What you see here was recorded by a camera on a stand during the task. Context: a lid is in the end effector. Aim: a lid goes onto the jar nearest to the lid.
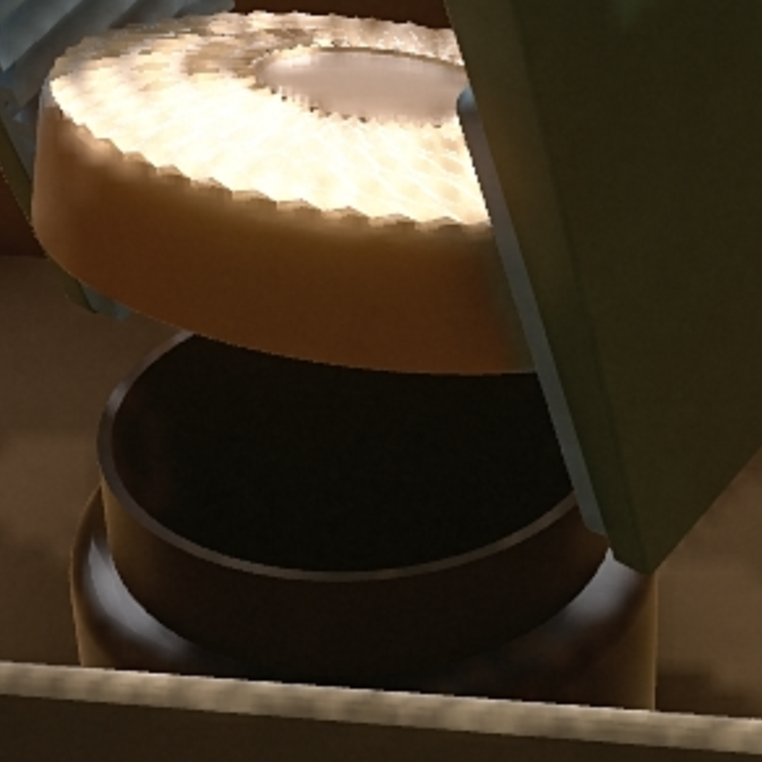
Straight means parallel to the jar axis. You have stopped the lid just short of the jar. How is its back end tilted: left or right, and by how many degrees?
Right, 10°

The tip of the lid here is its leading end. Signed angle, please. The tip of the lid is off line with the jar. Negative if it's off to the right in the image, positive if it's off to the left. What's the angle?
10°

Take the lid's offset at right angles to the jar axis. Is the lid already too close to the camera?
Yes

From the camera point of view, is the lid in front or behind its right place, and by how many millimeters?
In front, 7.1 mm

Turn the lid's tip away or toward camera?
away

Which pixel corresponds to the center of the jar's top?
[355, 421]

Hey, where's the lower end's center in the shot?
[364, 245]

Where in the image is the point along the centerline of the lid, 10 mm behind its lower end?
[379, 129]

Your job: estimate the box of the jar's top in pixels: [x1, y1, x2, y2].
[95, 285, 617, 581]

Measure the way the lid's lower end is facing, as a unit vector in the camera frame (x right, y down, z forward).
[-0.11, 0.90, 0.41]

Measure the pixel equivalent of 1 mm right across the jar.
11.2

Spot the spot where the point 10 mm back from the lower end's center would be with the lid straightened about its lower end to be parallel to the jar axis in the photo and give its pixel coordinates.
[359, 138]

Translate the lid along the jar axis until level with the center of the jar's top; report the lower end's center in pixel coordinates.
[376, 466]
